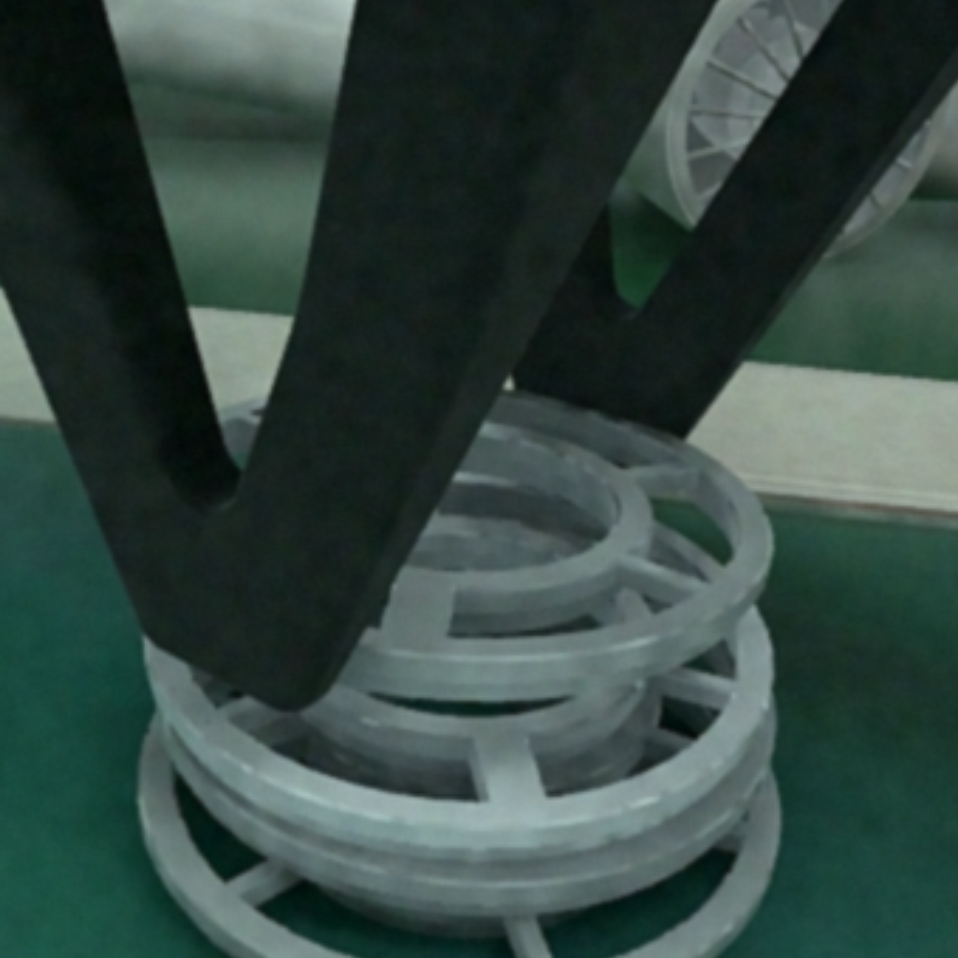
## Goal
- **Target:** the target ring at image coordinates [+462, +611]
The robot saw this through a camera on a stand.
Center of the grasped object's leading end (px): (447, 540)
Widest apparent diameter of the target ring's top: 634 px
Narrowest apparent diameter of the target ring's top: 355 px
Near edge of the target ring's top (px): (445, 823)
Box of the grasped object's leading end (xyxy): [137, 426, 752, 705]
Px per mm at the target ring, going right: 11.8
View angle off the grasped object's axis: 64°
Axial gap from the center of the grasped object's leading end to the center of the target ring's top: 6 mm
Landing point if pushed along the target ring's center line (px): (442, 600)

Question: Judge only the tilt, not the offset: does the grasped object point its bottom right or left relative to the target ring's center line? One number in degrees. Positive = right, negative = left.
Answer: +1

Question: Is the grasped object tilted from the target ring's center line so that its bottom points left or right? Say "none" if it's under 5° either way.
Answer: none

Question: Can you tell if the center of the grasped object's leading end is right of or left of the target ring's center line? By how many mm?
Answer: Left, 2 mm

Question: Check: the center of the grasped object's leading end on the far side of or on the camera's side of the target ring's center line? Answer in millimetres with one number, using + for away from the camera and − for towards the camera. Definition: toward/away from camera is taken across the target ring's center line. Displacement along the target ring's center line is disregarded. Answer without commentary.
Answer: +1

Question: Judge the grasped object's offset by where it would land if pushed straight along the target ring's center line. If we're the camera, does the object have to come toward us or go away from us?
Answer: toward us

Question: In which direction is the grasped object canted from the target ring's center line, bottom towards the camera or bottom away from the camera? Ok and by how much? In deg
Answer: Towards, 4°
